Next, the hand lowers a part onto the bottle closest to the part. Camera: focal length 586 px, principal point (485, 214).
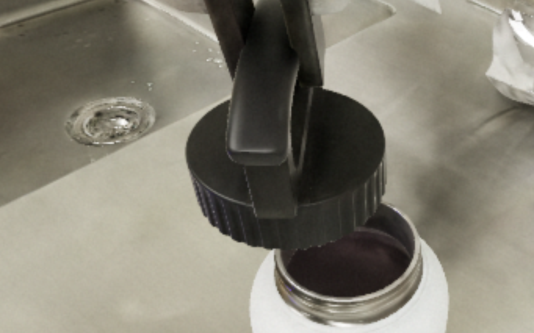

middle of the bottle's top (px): (349, 243)
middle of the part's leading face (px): (295, 182)
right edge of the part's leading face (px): (385, 174)
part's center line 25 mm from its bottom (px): (287, 130)
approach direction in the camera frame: [-0.13, 0.69, 0.71]
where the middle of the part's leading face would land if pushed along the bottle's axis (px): (303, 236)
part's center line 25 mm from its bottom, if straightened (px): (287, 130)
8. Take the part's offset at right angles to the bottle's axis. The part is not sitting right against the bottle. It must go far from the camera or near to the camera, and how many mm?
Near to the camera, by 6.5 mm.
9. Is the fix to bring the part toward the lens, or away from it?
Toward the lens, 6.5 mm.
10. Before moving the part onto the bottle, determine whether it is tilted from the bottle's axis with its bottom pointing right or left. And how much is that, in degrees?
right, 0.3°
